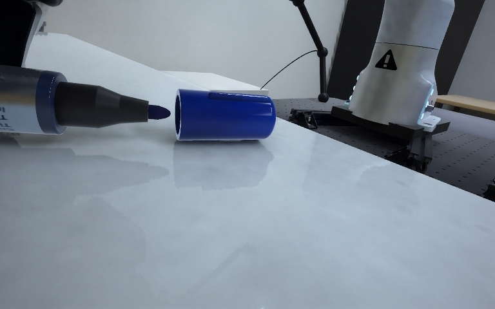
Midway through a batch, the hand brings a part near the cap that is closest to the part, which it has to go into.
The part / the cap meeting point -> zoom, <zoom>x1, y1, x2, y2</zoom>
<zoom>40, 20, 190, 170</zoom>
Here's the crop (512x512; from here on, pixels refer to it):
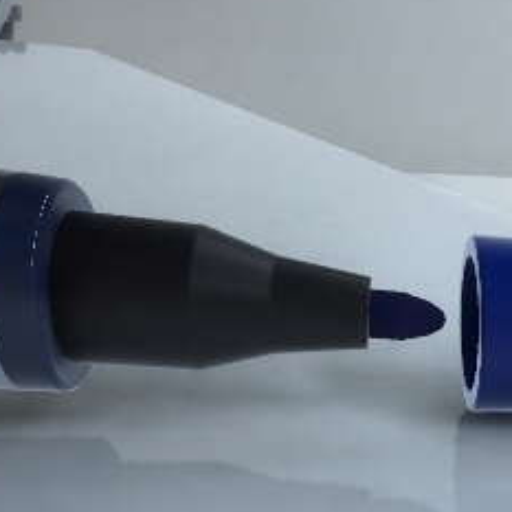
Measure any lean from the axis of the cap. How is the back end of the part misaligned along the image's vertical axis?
Tilted up
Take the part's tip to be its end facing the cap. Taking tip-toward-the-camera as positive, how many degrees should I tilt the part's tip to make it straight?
-4.0 degrees
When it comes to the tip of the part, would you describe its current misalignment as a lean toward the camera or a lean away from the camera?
Toward
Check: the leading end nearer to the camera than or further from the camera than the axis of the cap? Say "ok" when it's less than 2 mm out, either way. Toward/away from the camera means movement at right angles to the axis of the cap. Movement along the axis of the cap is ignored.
nearer
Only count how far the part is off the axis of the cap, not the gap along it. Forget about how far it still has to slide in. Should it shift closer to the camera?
No
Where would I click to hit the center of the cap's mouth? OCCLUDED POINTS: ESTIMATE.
(469, 323)
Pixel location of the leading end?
(446, 320)
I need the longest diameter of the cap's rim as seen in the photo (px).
136 px
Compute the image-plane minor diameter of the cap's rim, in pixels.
18 px
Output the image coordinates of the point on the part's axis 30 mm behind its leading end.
(87, 288)
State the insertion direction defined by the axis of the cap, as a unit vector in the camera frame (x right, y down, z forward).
[0.93, -0.02, 0.37]
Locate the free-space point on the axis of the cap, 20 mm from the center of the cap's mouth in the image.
(250, 316)
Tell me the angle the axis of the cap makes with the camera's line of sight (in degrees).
82.5°
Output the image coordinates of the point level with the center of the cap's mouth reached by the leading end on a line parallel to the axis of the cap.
(474, 321)
